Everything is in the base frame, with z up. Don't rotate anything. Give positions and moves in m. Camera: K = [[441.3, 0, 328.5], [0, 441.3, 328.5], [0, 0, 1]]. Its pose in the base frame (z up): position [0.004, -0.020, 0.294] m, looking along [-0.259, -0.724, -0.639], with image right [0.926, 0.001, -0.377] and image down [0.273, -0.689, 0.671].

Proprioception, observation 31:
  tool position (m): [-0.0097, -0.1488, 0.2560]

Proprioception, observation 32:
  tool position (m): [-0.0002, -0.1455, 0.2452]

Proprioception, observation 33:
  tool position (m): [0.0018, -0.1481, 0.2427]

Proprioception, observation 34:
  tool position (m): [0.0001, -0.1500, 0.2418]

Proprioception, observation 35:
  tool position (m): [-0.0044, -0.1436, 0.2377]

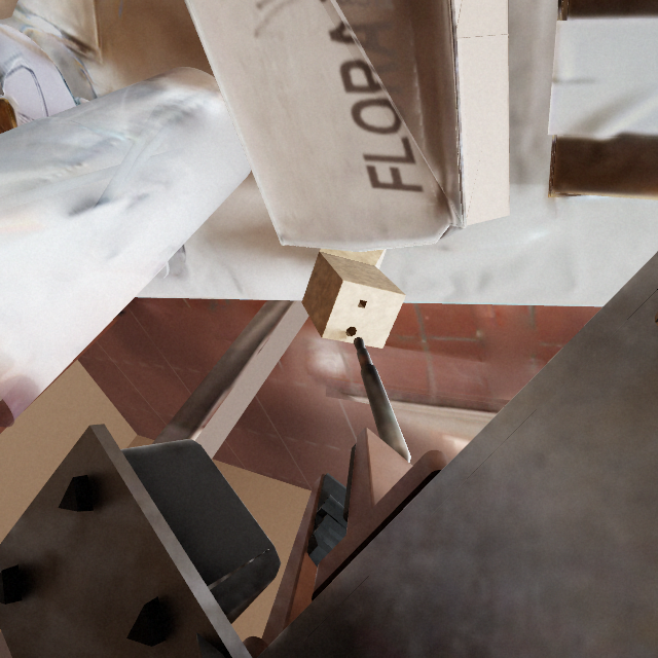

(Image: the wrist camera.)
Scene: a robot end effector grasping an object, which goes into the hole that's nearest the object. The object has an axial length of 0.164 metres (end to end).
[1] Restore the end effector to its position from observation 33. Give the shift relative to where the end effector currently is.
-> [0.0062, -0.0045, 0.0050]
